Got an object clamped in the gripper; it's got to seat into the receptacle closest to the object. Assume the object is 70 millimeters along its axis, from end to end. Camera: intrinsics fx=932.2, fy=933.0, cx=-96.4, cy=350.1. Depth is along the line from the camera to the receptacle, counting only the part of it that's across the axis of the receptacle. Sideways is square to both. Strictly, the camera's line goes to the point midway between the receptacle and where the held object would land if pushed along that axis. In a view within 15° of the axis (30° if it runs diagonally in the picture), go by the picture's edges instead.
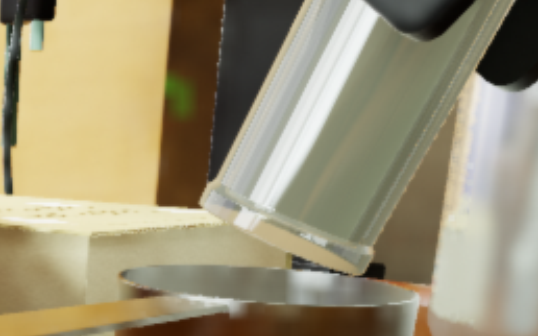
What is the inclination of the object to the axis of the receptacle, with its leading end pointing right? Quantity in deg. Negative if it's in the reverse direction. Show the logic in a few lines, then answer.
Leading end at [278, 237]
30 mm back along its center line: [359, 86]
If it were straight, that would be at [296, 75]
The difference has a component of 63.7 px right
At about 5.93 px/mm, that's 63.7 / 5.93 = 10.7 mm
Its tail end leans asin(10.7 / 30) = 21° that way, so its leading end points left
Final answer: -21

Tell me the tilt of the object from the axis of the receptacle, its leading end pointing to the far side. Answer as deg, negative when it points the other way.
2

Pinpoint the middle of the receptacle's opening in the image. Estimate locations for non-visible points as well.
[260, 282]

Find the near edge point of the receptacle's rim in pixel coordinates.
[257, 302]

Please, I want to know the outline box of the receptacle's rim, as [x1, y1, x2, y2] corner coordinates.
[121, 265, 414, 305]

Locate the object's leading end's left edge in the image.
[198, 202]

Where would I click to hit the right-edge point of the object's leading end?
[362, 273]

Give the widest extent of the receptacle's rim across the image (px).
294

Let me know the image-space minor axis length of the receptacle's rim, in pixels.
35

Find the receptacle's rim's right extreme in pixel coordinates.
[413, 293]

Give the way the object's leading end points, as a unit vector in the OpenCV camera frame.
[-0.34, 0.87, 0.36]

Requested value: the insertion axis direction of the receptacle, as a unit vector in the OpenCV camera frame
[-0.03, 0.98, 0.22]

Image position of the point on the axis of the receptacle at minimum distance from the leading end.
[265, 237]

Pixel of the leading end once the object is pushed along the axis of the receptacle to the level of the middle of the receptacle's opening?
[273, 281]
